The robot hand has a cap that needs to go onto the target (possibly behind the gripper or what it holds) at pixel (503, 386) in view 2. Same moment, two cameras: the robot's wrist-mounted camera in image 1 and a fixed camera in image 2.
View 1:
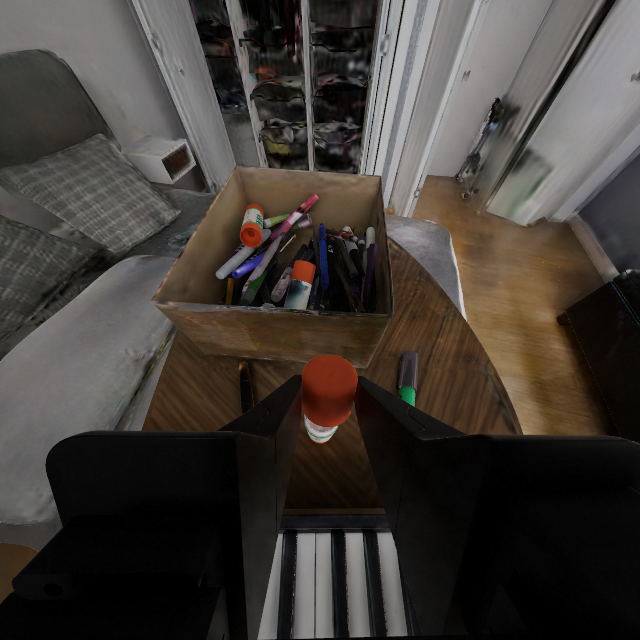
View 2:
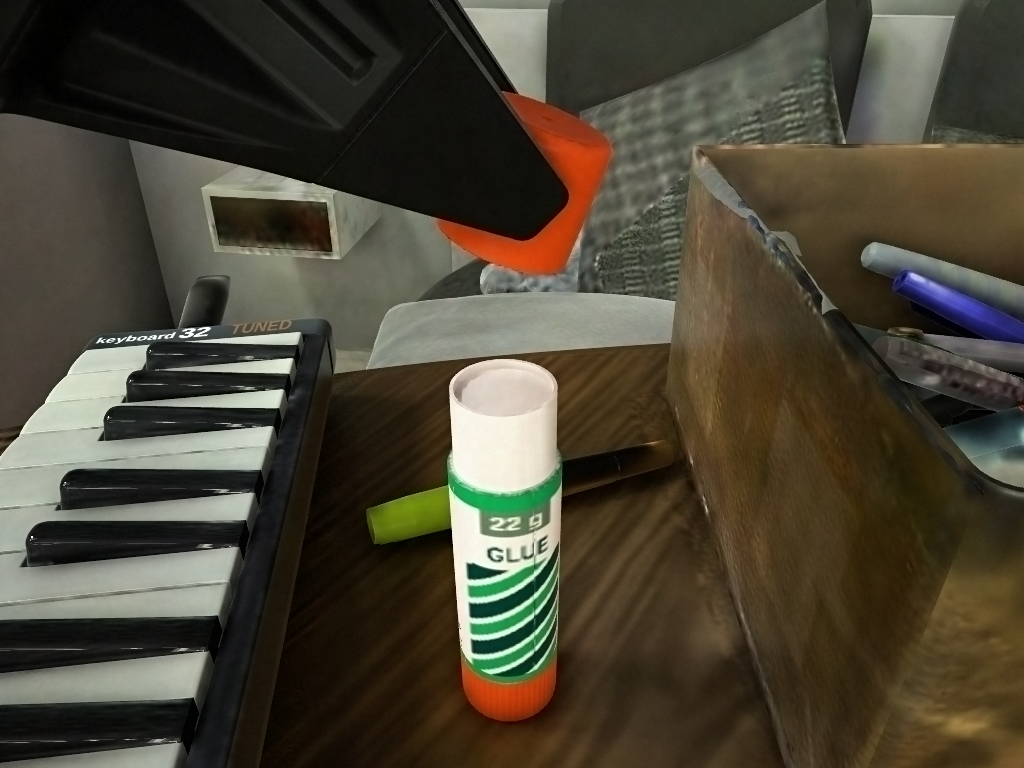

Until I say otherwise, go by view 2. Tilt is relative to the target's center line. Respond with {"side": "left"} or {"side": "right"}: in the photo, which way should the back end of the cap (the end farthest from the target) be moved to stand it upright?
{"side": "left"}

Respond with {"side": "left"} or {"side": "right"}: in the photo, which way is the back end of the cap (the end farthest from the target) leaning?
{"side": "right"}

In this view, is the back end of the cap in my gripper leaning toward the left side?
No

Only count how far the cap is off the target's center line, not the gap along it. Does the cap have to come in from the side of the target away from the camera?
No
